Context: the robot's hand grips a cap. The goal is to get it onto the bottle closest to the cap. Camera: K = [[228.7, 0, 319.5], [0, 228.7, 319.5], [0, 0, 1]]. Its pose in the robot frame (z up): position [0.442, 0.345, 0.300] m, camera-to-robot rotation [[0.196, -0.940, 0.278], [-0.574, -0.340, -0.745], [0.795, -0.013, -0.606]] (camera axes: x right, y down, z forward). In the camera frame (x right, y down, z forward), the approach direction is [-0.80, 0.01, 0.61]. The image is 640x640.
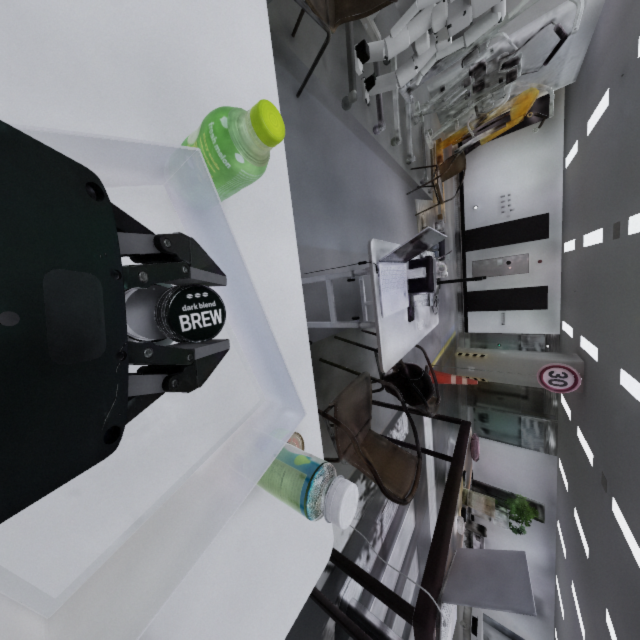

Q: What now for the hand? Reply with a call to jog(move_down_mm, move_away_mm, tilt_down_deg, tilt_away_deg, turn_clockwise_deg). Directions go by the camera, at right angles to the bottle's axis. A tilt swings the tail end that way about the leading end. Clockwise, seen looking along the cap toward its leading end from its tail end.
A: jog(-2.4, -14.9, -1, -1, 0)
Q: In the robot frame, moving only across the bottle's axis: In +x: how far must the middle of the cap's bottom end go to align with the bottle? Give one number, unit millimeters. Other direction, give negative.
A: -4.4
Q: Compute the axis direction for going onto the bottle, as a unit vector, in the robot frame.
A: [0.00, 0.00, -1.00]
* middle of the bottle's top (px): (158, 312)
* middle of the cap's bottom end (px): (186, 314)
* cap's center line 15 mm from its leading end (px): (197, 313)
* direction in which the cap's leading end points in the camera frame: [-0.81, 0.00, 0.59]
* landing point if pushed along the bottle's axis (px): (184, 314)
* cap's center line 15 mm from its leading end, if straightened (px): (197, 313)
